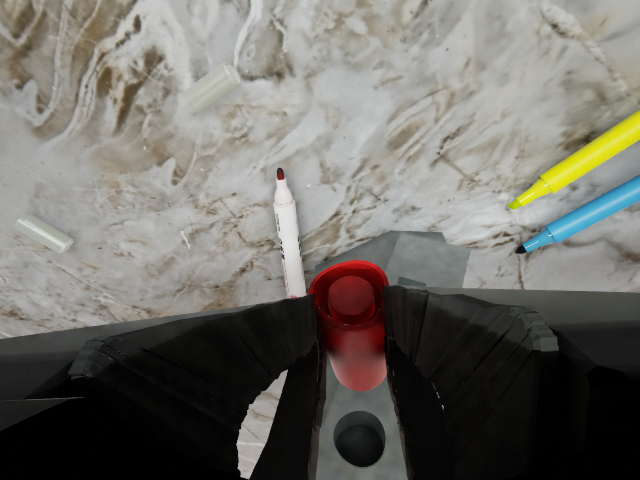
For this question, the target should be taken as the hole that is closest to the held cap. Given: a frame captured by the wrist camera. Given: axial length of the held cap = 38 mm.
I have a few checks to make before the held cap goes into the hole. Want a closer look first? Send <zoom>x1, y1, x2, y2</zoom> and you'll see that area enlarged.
<zoom>110, 130, 460, 480</zoom>
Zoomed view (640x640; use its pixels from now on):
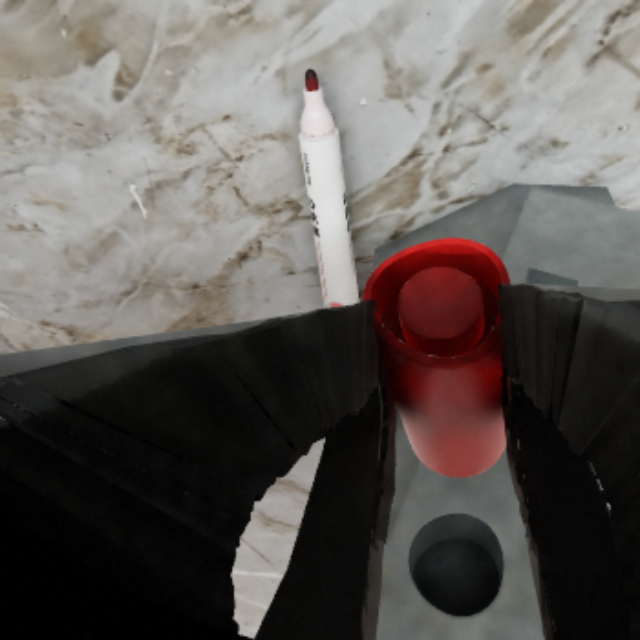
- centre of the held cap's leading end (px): (457, 426)
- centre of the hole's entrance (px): (456, 561)
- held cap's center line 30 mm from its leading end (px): (443, 329)
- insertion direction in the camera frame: [0.08, 0.71, 0.71]
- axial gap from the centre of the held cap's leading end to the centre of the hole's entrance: 64.3 mm
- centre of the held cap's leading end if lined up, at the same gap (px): (456, 424)
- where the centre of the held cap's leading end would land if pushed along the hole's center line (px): (457, 563)
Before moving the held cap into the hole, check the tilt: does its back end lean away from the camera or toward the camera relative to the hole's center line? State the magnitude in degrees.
toward, 5 degrees
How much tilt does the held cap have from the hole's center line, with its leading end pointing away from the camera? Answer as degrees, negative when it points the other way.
5
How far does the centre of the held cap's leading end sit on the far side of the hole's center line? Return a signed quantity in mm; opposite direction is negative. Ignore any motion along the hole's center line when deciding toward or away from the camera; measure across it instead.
-0.4
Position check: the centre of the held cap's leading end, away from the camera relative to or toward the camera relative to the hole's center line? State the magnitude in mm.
toward, 0.4 mm
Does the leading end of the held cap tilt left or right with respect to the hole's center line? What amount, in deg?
right, 3 degrees
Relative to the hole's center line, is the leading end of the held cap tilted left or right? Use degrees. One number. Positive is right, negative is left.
3
